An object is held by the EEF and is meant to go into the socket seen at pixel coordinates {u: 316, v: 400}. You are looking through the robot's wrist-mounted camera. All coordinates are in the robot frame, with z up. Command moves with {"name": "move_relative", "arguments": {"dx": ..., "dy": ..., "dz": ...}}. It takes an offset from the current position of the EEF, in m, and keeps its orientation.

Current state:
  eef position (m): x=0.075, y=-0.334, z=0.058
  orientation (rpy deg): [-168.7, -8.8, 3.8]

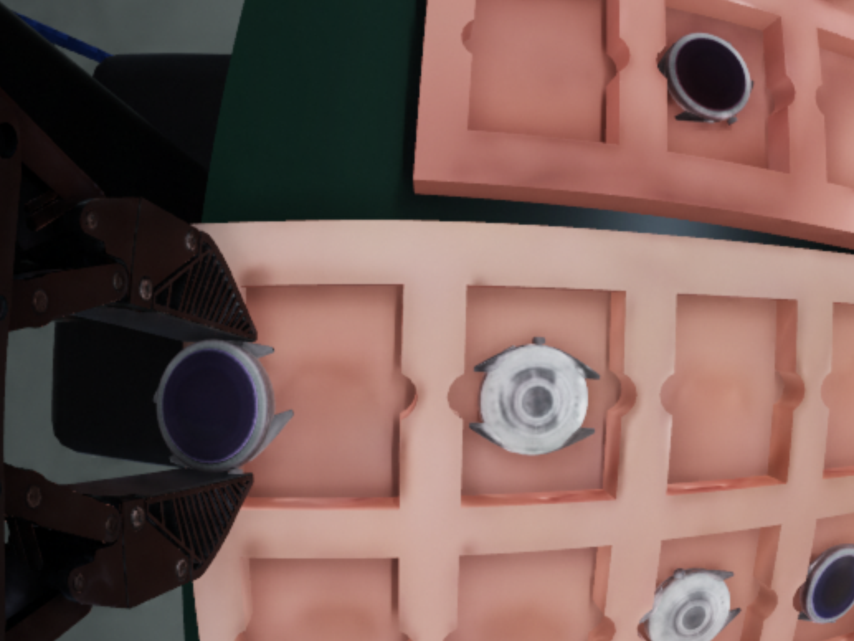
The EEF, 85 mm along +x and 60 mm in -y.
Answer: {"name": "move_relative", "arguments": {"dx": 0.085, "dy": -0.060, "dz": 0.000}}
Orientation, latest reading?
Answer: [-168.7, -8.8, 3.8]
